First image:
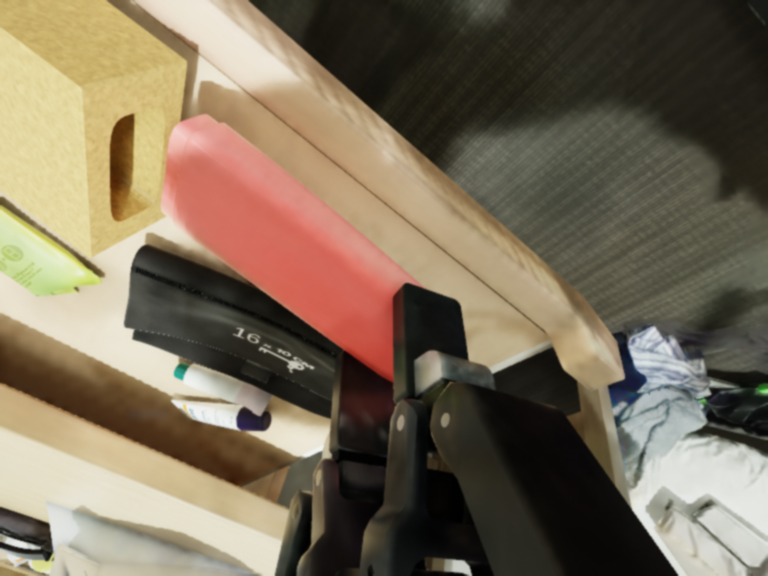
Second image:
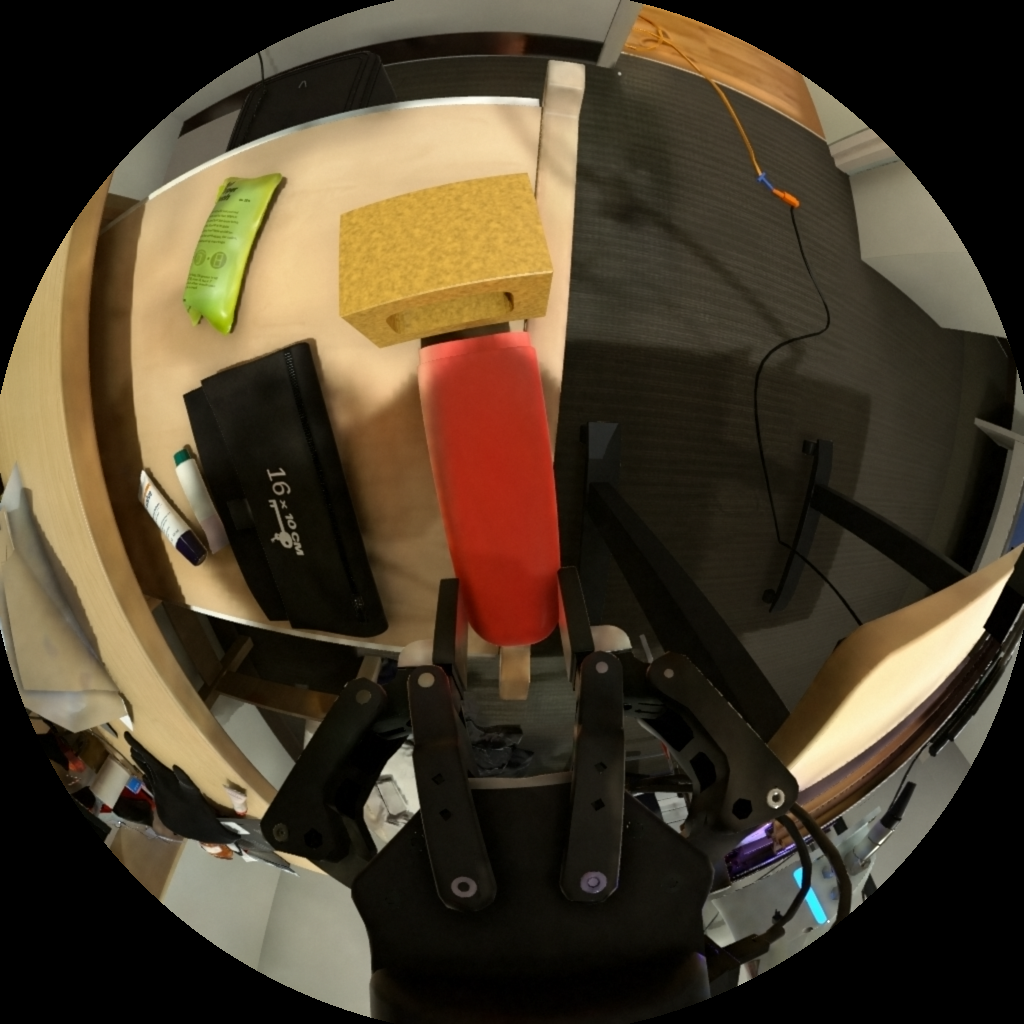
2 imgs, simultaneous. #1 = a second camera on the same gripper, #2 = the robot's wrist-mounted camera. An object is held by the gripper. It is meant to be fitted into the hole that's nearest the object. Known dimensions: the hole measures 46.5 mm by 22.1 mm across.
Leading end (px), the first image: [183, 166]
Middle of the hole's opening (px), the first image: [137, 168]
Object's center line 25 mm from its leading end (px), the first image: [239, 209]
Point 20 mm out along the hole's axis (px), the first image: [182, 202]
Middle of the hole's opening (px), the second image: [450, 313]
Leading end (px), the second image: [474, 345]
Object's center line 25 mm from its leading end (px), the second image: [483, 408]
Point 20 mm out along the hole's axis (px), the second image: [457, 362]
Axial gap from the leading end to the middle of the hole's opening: 12 mm
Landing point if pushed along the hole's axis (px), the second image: [470, 318]
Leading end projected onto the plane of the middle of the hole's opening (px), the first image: [157, 146]

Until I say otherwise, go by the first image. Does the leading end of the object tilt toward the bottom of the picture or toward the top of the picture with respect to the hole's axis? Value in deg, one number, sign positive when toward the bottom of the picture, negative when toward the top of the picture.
-1
